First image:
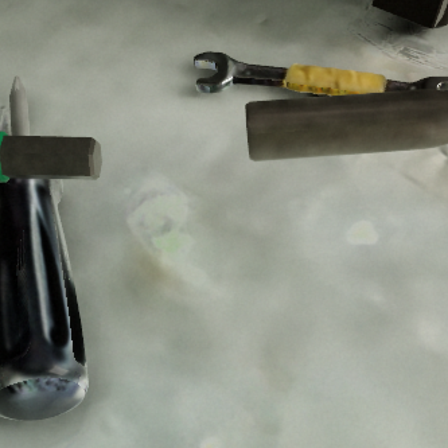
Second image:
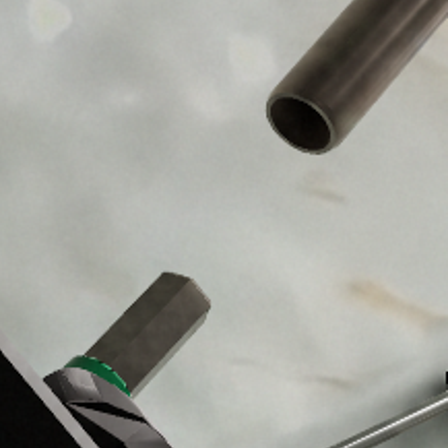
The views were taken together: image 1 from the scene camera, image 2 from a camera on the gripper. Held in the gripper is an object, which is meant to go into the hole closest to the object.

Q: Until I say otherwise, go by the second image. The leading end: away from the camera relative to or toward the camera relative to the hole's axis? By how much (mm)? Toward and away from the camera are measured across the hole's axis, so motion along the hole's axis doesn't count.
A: Away, 1.6 mm
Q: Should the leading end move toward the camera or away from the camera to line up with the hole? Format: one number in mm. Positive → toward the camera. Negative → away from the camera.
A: 1.6
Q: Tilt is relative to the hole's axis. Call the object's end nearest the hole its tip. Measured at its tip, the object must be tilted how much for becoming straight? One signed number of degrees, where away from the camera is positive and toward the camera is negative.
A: -5°
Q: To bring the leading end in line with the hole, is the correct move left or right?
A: Left
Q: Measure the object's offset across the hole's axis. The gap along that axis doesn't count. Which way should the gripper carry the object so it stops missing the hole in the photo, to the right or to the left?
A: It should carry it to the left.
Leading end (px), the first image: (97, 158)
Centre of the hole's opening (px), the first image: (247, 132)
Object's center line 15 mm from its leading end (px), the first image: (23, 157)
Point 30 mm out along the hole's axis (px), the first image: (103, 142)
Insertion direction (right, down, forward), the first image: [1.00, -0.08, 0.01]
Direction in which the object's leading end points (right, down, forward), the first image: [1.00, 0.02, 0.03]
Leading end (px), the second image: (187, 293)
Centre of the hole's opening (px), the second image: (300, 124)
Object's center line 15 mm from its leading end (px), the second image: (119, 365)
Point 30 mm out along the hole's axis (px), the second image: (175, 267)
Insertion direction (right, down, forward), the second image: [0.65, -0.70, 0.29]
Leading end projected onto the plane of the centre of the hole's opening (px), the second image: (315, 144)
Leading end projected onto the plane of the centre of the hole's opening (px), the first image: (248, 147)
